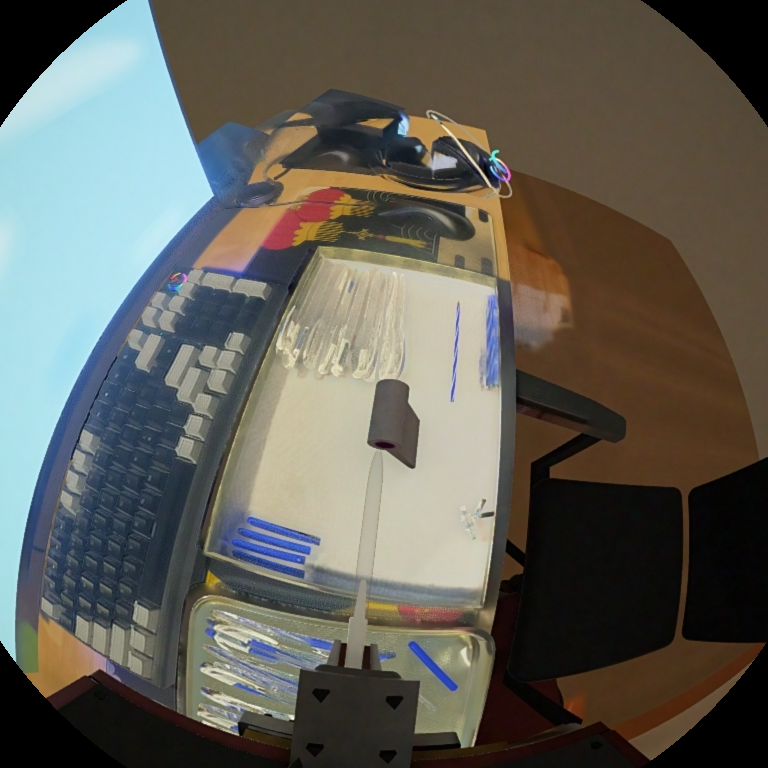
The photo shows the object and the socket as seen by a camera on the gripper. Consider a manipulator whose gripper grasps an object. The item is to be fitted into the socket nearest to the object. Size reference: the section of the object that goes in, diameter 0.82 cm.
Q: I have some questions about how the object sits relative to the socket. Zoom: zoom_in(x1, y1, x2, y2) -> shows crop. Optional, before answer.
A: zoom_in(330, 400, 430, 500)
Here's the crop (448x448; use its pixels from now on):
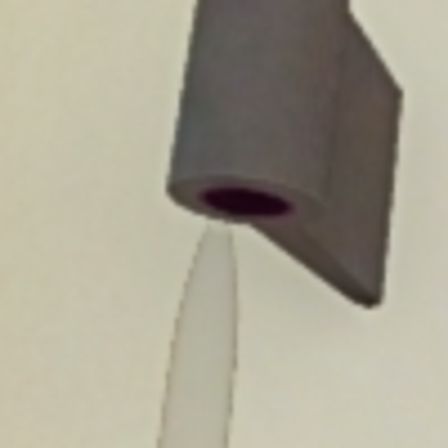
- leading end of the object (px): (218, 226)
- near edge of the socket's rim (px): (248, 189)
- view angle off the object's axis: 63 degrees
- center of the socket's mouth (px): (246, 203)
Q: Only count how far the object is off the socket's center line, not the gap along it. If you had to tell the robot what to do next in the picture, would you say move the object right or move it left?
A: I'd say move it right.
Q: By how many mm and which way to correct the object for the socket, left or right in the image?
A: 3.3 mm right
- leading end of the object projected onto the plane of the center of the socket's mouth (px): (221, 209)
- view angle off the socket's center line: 73 degrees
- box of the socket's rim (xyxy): [203, 188, 289, 216]
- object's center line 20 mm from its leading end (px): (202, 360)
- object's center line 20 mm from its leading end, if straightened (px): (198, 367)
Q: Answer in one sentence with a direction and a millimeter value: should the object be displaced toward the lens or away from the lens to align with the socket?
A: It should be displaced 4.6 mm toward the lens.
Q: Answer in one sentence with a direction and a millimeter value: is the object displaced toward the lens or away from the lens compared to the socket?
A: It is displaced 4.6 mm away from the lens.
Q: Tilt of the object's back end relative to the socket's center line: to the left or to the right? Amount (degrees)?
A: 1 degree right
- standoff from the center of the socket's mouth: 0.0025 m
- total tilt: 11 degrees
